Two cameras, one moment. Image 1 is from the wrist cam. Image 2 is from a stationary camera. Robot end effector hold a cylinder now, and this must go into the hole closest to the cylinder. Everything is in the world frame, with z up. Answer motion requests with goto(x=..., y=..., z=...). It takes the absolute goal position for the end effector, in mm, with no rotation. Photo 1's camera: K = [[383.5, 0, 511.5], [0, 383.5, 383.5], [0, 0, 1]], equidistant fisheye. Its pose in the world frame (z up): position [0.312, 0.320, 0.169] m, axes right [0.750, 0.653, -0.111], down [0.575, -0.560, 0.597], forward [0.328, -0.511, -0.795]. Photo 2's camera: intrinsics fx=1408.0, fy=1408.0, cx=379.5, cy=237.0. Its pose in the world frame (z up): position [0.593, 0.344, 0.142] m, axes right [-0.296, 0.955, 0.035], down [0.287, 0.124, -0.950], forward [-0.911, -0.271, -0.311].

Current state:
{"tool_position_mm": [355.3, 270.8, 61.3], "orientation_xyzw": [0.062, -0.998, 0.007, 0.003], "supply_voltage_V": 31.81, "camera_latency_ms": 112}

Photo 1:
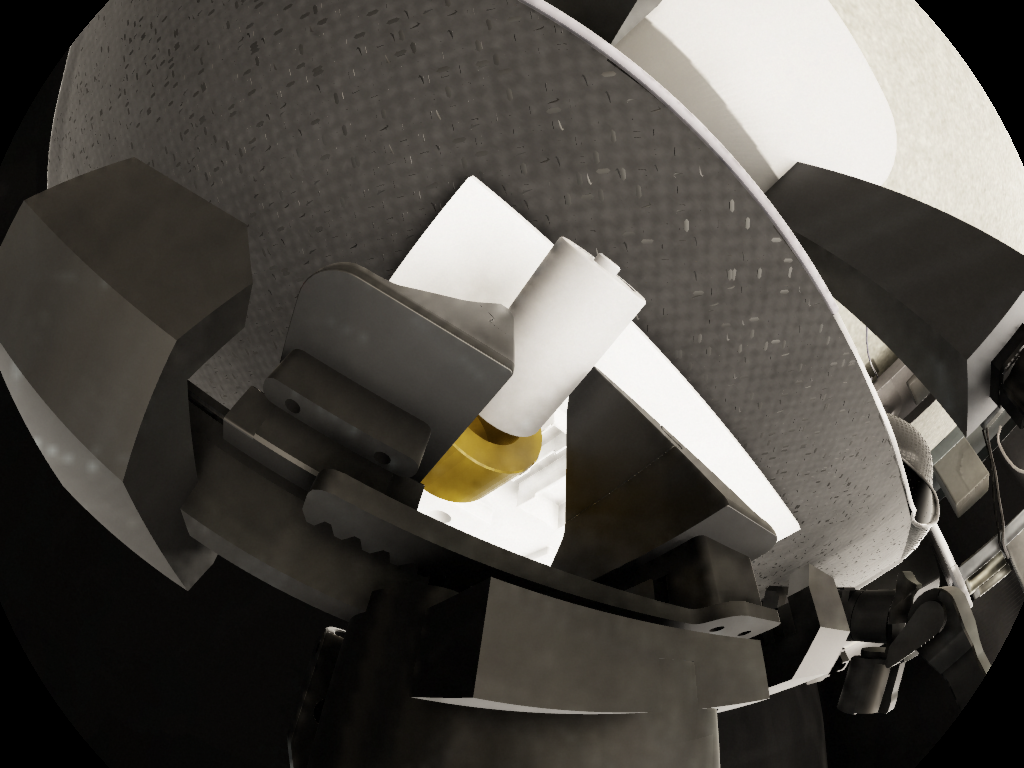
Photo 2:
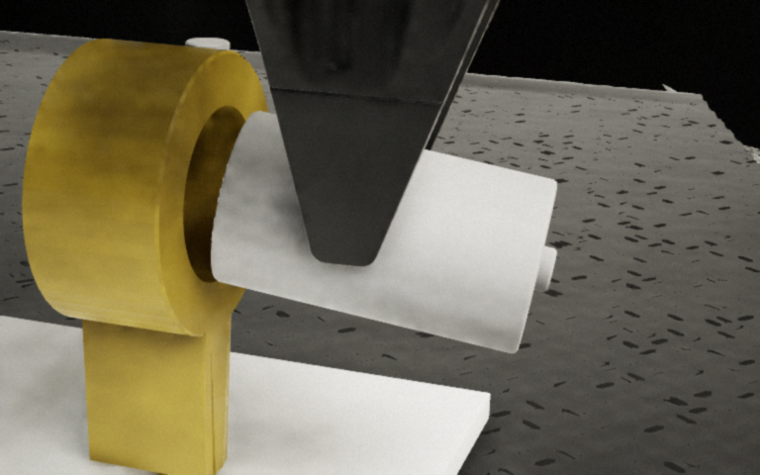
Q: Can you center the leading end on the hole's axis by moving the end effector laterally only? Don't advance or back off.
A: goto(x=352.6, y=270.8, z=60.2)
